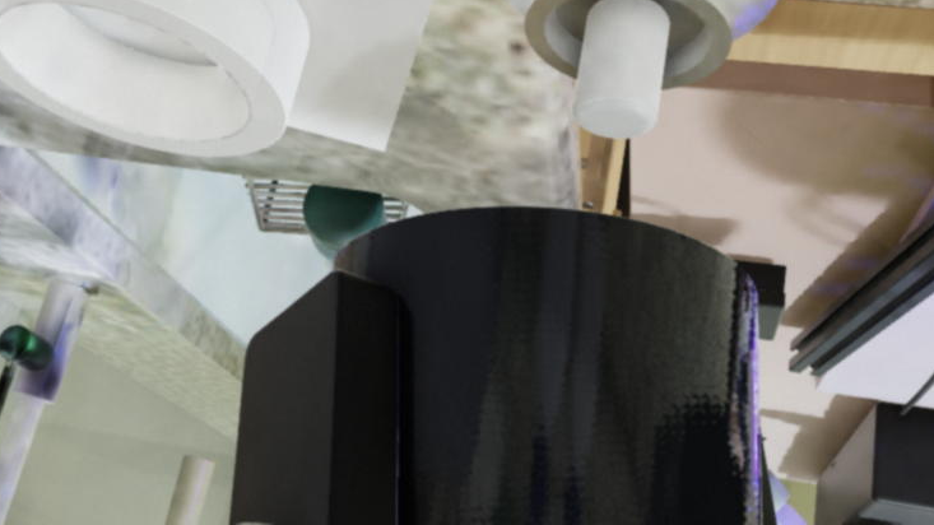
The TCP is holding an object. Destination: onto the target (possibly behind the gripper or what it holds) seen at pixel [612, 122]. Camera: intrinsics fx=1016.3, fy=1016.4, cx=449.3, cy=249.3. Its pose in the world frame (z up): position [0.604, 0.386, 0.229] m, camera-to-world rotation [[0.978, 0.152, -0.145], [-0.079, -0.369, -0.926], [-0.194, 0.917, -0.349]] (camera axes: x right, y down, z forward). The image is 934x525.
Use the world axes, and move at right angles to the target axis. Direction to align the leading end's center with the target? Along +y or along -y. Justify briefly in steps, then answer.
Move right ≈ 5.7 mm, along [1.00, -0.03, 0.00]
Move to the far side ≈ 8.1 mm, along [-0.03, -1.00, 0.00]
y: 5.7 × -0.03 + 8.1 × -1.0 = -8.3 mm
So: -y
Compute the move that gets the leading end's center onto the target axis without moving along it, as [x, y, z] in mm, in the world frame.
[5.5, -8.3, 0.0]
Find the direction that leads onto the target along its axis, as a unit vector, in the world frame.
[0.00, 0.00, -1.00]
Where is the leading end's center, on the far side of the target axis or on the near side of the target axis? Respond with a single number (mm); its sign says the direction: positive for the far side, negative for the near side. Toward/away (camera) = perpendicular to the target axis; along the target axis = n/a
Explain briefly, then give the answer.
Leading end at [538, 299], target at [612, 122]
Gap along the axis ≈ 30.6 mm
Pushed straight on, it lands at [575, 86]
Its miss has a component of 29.6 px to the near side
Scale that way ≈ 3.66 px/mm
Offset = 29.6 / 3.66 = 8.1 mm
So: -8.1
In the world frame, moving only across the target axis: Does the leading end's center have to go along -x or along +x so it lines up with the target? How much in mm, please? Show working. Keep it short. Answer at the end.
Move right ≈ 5.7 mm, along [1.00, -0.03, 0.00]
Move to the far side ≈ 8.1 mm, along [-0.03, -1.00, 0.00]
x: 5.7 × 1.0 + 8.1 × -0.03 = 5.5 mm
So: +x, 5.5 mm
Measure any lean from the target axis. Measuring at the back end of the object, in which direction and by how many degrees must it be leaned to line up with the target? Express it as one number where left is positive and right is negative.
+6°
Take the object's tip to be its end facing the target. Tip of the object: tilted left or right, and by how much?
Left by 6°
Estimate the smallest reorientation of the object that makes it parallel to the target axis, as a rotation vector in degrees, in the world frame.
[2, -6, 0]
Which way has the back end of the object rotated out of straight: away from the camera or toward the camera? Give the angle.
Toward the camera, 3°
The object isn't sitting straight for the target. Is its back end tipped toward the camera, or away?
Toward
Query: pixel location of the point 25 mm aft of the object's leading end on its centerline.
[526, 503]
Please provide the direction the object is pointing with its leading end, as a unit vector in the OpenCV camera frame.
[0.09, -0.91, 0.40]
